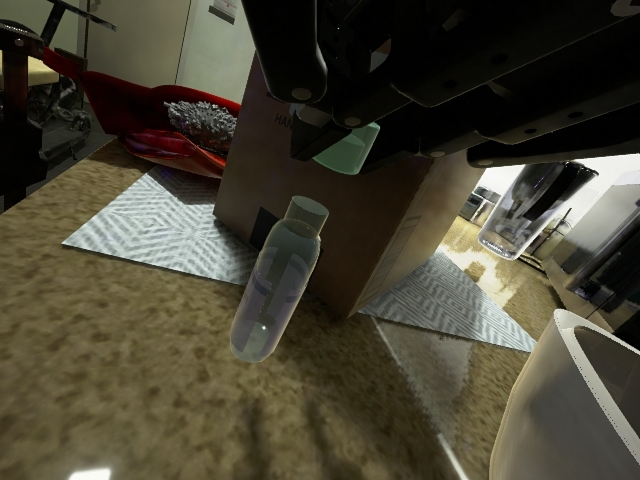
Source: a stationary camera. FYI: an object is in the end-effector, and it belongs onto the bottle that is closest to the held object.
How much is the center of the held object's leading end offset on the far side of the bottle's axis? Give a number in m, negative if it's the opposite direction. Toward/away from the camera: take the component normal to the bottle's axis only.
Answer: -0.001
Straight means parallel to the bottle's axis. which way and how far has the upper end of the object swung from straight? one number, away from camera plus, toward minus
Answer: -7.7°
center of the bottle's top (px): [310, 205]
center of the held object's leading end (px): [333, 161]
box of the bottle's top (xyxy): [292, 195, 329, 215]
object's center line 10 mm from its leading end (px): [342, 139]
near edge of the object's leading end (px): [330, 169]
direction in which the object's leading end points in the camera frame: [-0.36, 0.78, 0.51]
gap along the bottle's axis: 0.023 m
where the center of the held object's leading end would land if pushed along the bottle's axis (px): [313, 206]
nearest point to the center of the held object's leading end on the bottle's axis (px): [330, 160]
